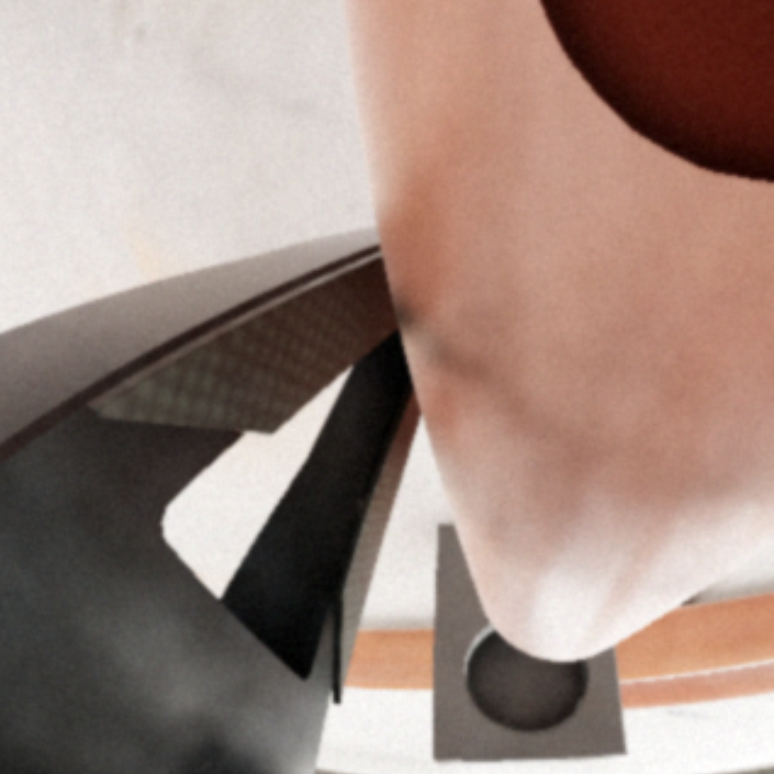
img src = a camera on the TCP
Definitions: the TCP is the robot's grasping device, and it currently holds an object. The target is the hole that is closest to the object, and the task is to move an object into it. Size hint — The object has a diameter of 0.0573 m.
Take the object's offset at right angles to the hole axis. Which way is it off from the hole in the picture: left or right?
Right

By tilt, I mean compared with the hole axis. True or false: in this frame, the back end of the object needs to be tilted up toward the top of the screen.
True

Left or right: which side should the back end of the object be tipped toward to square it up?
Right

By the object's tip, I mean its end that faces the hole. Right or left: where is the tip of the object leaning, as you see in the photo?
right

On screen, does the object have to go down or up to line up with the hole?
Down

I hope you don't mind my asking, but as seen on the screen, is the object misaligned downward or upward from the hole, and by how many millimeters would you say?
Upward, 10.8 mm
